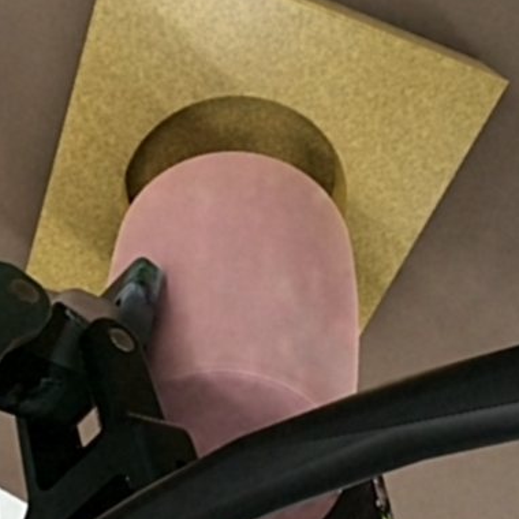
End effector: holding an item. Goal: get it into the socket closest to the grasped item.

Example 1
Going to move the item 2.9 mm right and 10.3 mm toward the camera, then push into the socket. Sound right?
No. Tilt the item's back end 4° right and 6° away from the camera, pivoting on its leading end. Then make that move, and guide it straight in.
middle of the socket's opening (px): x=234, y=208
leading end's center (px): x=233, y=265
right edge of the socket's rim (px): x=347, y=193
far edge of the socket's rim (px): x=245, y=301
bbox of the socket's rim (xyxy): [120, 95, 346, 302]
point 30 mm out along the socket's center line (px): x=239, y=247
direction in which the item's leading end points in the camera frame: [0.04, -0.46, 0.89]
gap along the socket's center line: 23.5 mm
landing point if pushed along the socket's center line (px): x=229, y=233
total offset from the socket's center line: 10.7 mm
